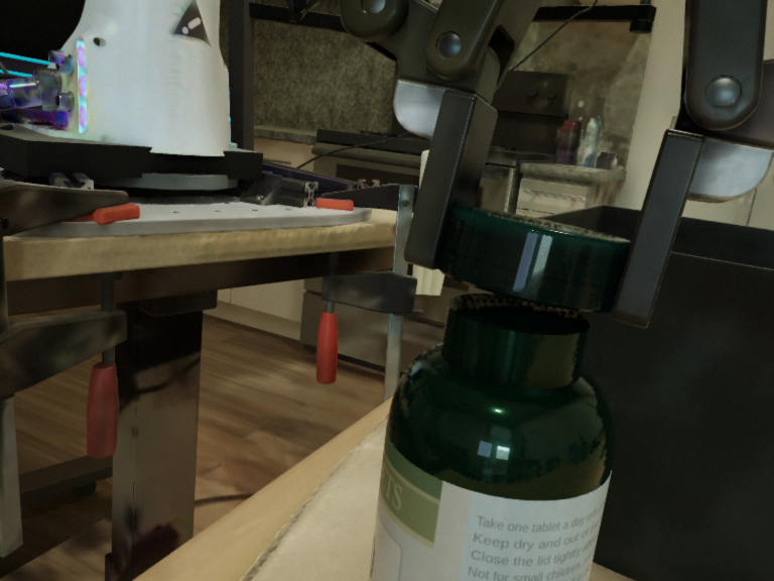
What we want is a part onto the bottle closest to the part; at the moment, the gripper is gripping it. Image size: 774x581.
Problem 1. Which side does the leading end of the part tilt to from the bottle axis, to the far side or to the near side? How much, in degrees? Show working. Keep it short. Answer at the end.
Leading end at (526, 287)
10 mm back along its center line: (537, 242)
If it were straight, that would be at (534, 241)
The difference has a component of 0.5 px to the far side
At about 0.67 px/mm, that's 0.5 / 0.67 = 0.7 mm
Its upper end leans asin(0.7 / 10) = 4° that way, so its leading end points to the near side
Answer: Near side, 4 degrees
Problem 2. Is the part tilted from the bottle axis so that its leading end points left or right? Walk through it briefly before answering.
Leading end at (526, 287)
10 mm back along its center line: (537, 242)
If it were straight, that would be at (534, 241)
The difference has a component of 3.1 px right
At about 4.8 px/mm, that's 3.1 / 4.8 = 0.6 mm
Its upper end leans asin(0.6 / 10) = 3° that way, so its leading end points left
Answer: Left
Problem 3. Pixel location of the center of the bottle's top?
(517, 312)
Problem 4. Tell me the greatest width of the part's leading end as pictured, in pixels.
188 px
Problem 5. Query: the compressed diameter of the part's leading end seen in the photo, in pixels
26 px
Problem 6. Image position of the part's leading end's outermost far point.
(528, 276)
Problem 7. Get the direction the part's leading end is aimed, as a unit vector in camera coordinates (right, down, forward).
[-0.19, 0.96, 0.18]
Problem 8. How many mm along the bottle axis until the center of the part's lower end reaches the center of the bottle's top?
5.5 mm
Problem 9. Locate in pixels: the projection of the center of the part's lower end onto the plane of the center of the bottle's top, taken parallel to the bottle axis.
(522, 311)
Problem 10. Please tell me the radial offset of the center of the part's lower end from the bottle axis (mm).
1.7 mm
